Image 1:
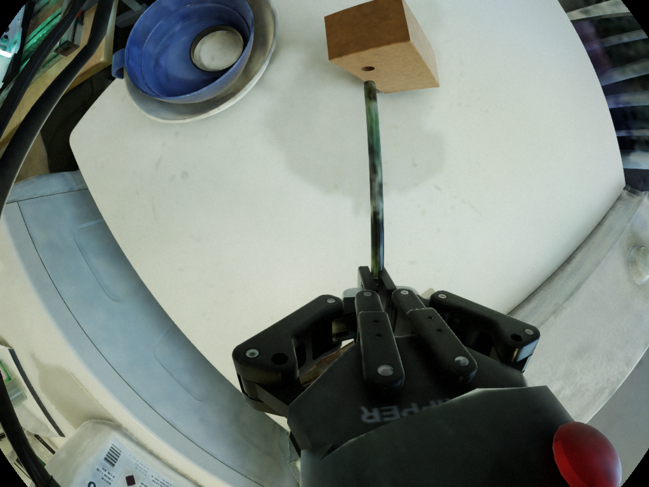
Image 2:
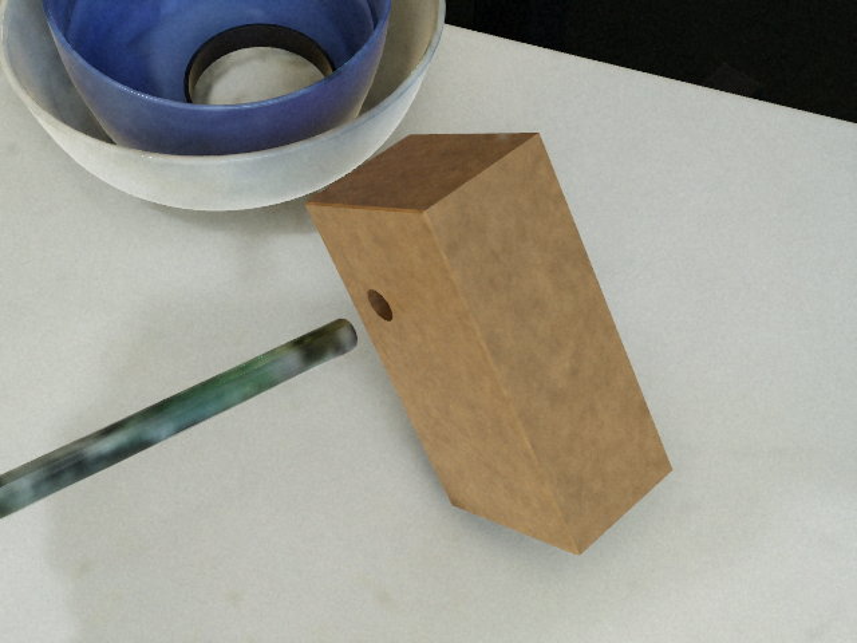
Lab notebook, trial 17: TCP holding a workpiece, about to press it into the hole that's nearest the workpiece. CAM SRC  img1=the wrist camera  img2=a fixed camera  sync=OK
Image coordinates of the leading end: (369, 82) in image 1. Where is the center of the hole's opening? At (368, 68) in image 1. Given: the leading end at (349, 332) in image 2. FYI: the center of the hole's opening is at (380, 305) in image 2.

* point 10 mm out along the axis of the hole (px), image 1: (369, 81)
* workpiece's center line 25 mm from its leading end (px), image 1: (371, 114)
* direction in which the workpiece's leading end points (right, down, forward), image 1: [-0.02, -1.00, -0.06]
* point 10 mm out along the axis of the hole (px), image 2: (349, 327)
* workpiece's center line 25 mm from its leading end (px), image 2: (264, 372)
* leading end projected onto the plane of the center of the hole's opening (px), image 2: (380, 310)
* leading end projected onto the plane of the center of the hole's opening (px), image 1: (367, 69)
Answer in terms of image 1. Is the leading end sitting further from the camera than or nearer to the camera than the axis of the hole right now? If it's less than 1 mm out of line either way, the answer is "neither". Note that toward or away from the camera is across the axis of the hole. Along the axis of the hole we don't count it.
further
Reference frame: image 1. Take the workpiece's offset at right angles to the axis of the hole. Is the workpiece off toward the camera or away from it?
away
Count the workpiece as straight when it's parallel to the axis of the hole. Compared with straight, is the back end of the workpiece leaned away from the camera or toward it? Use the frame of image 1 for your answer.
Toward the camera
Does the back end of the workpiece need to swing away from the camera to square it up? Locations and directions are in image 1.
Yes
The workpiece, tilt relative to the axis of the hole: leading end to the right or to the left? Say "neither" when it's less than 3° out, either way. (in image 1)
neither
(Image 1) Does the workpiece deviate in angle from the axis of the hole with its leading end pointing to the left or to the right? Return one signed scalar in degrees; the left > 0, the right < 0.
-1
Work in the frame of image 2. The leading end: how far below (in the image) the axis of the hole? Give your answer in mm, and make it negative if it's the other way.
+1.0
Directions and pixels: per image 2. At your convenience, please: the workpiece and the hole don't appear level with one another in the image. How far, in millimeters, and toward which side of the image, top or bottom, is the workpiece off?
Toward the bottom, 1.0 mm
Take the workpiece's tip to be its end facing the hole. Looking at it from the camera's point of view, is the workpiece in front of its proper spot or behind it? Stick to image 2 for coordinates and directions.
behind
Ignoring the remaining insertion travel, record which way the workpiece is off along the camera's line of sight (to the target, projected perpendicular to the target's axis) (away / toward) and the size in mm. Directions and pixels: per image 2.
Away, 1.6 mm
